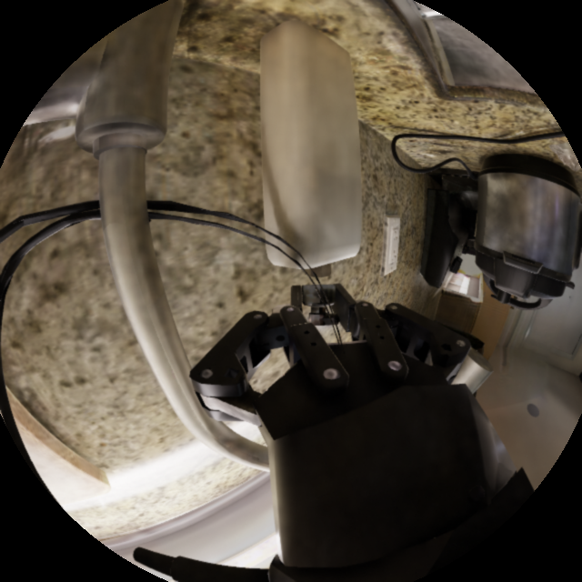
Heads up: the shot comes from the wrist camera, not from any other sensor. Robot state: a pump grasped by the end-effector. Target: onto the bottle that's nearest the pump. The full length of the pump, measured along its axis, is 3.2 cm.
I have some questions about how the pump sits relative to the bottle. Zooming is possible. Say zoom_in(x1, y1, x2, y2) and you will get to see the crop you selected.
zoom_in(260, 250, 360, 350)
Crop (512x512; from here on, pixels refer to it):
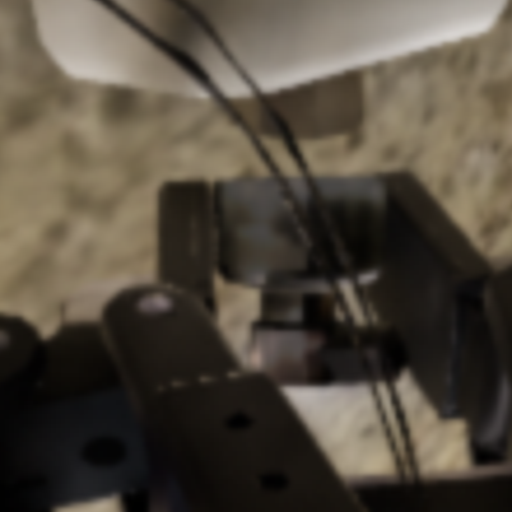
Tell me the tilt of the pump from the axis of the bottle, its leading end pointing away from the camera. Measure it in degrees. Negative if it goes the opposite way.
18
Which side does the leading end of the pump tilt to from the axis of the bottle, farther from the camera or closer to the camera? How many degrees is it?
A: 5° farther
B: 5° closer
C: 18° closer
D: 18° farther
D
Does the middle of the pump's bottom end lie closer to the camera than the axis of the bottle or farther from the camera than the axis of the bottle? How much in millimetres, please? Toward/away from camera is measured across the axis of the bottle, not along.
Can't tell exactly from this view: probably between 4.0 mm closer and 6.0 mm farther. I'd look again from closer, or from another side.
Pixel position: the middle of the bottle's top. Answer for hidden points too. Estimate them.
(297, 119)
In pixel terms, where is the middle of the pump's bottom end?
(298, 173)
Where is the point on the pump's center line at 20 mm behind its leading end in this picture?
(297, 309)
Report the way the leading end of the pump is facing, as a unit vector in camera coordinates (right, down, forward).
[0.00, -1.00, -0.06]
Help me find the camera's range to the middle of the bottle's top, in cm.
16.0 cm
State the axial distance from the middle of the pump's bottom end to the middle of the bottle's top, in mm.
8.2
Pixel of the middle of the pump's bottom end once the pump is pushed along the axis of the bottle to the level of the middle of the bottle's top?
(299, 119)
